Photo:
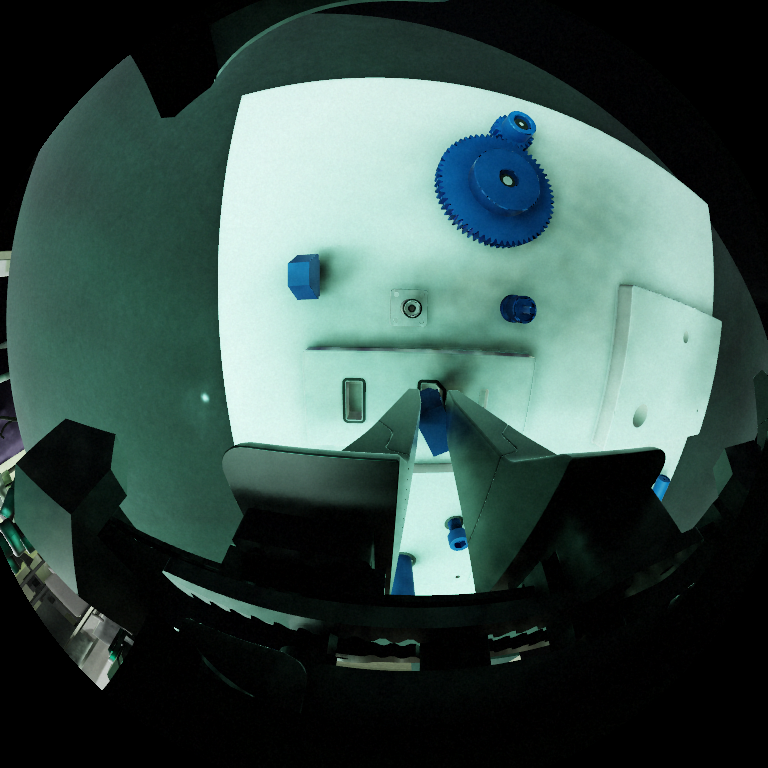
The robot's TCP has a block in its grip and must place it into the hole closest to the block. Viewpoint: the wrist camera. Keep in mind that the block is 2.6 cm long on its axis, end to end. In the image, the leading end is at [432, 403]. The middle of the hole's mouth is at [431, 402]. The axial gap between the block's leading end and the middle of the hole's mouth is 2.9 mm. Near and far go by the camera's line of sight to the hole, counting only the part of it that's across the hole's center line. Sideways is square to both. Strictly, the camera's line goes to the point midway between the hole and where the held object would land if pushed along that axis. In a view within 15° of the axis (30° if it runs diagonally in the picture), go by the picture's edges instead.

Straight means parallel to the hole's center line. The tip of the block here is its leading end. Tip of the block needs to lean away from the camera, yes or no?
Yes
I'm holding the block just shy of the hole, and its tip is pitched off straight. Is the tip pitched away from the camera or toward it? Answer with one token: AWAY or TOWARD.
TOWARD
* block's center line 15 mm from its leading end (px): [435, 418]
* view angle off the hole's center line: 22°
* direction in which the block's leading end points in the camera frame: [0.06, -0.37, 0.93]
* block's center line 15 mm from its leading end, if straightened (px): [437, 415]
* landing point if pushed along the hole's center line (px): [431, 401]
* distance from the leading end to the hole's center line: 0.5 mm
